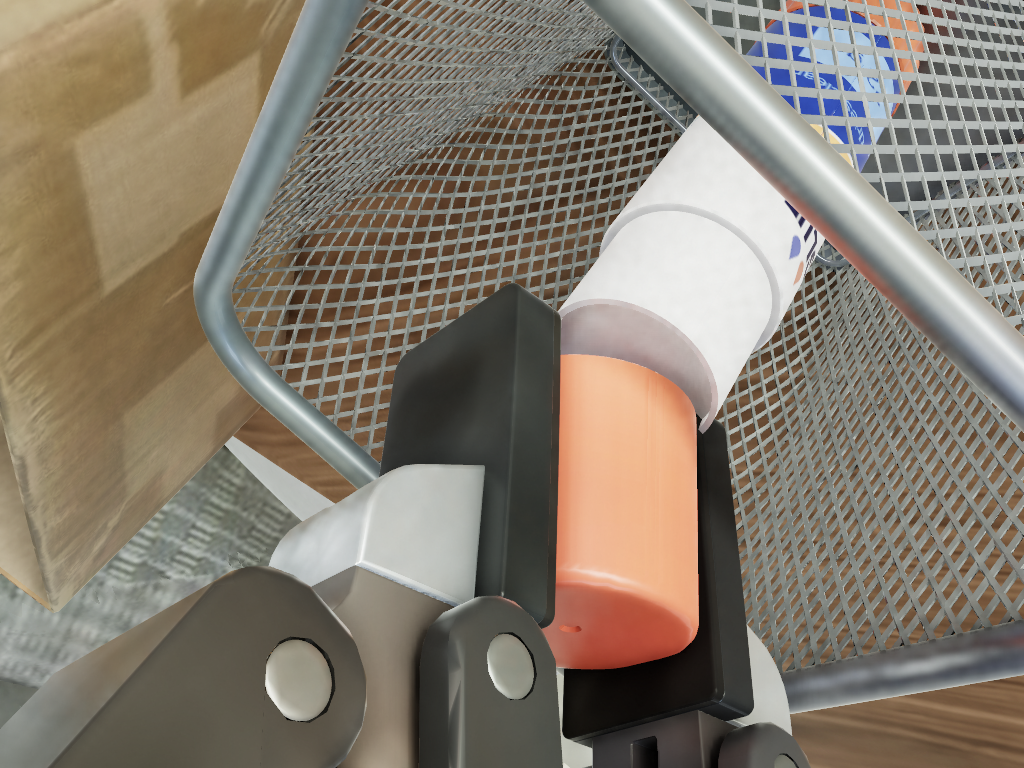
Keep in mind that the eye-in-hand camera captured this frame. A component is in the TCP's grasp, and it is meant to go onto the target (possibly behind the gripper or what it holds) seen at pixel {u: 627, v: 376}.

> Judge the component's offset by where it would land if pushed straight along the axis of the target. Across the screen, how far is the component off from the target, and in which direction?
1.7 mm to the left
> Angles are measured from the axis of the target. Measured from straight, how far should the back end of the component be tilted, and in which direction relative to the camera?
2°, toward the camera
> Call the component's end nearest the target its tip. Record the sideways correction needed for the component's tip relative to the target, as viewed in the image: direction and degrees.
Right, 26°
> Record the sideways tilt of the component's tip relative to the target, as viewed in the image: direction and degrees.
Left, 26°
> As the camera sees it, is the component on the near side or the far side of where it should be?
the far side
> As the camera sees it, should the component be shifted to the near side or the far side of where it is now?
the near side
